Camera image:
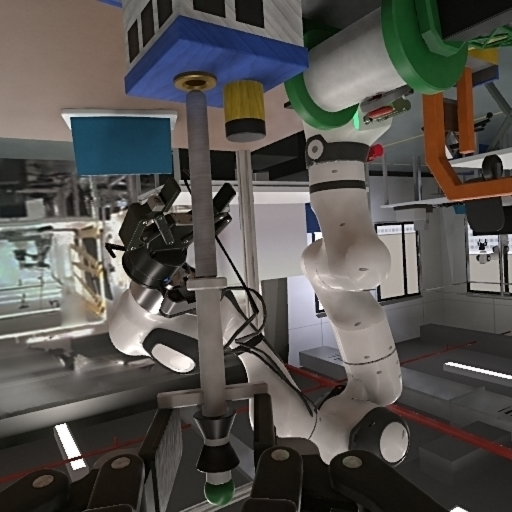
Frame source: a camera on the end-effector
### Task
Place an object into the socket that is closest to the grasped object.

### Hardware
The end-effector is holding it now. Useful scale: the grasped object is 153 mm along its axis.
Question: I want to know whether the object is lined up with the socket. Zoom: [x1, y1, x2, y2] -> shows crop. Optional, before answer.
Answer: [140, 50, 260, 170]
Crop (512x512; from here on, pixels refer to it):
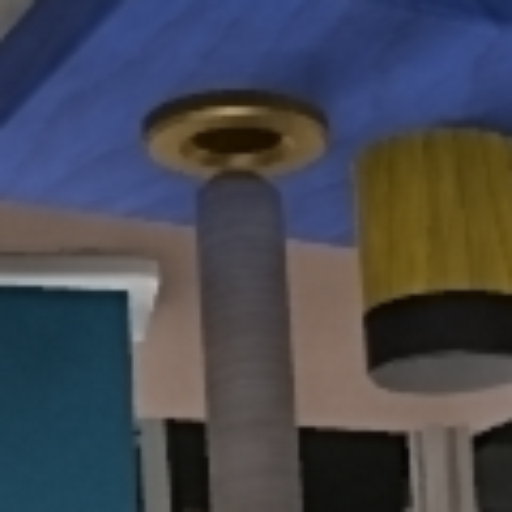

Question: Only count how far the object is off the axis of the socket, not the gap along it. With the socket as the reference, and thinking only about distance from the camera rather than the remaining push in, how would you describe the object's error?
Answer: Closer to the camera than the target

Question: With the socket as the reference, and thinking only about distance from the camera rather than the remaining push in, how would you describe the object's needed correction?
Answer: Further from the camera

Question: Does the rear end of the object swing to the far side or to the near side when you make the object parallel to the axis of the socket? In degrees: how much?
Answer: far side, 7°

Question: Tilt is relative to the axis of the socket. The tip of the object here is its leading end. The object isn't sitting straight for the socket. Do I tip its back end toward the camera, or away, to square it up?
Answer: Away

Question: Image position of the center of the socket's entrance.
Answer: [237, 148]

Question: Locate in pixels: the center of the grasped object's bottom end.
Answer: [237, 179]

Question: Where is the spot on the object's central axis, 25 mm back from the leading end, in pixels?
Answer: [253, 449]

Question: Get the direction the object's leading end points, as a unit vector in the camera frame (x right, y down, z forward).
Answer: [-0.07, -0.99, 0.08]

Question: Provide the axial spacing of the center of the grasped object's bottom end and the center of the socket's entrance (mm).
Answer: 4 mm

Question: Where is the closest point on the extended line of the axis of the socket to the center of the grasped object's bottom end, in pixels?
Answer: [240, 188]

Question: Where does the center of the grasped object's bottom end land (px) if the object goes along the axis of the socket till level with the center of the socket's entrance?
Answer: [234, 138]
